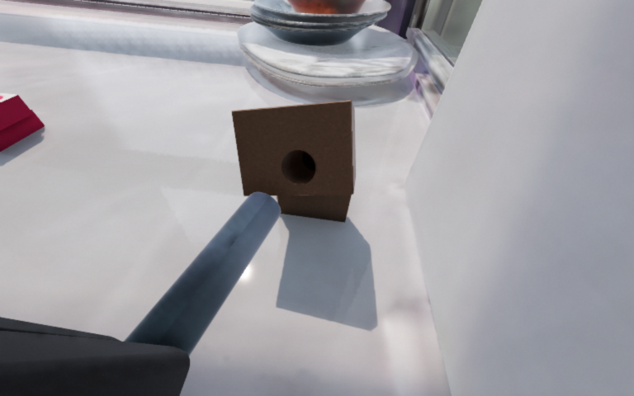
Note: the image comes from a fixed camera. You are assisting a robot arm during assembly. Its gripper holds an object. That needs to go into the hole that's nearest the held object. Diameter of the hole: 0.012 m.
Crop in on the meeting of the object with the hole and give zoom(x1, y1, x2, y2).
zoom(150, 70, 380, 300)
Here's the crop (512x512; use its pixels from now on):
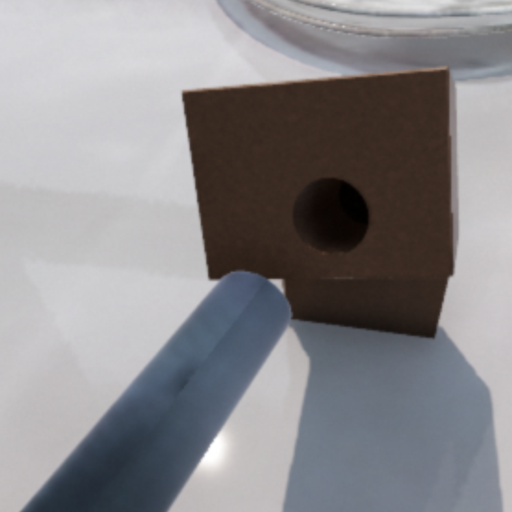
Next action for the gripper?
Swing the object's back end 10 degrees to the right and 24 degrees toward the top of the picture, pivoting on its leading end. Shift the object 0.48 cm to the right and 0.78 cm toward the top of the picture. Then slide it straight in.
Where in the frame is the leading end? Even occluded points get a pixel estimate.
(257, 299)
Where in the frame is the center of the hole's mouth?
(330, 217)
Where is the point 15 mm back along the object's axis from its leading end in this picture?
(190, 389)
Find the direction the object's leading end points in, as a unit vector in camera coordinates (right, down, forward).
[0.33, -0.62, 0.71]
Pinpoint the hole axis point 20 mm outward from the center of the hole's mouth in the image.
(288, 242)
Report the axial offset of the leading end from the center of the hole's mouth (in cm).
1.86
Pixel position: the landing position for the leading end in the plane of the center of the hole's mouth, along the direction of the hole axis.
(302, 265)
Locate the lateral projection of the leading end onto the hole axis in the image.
(291, 240)
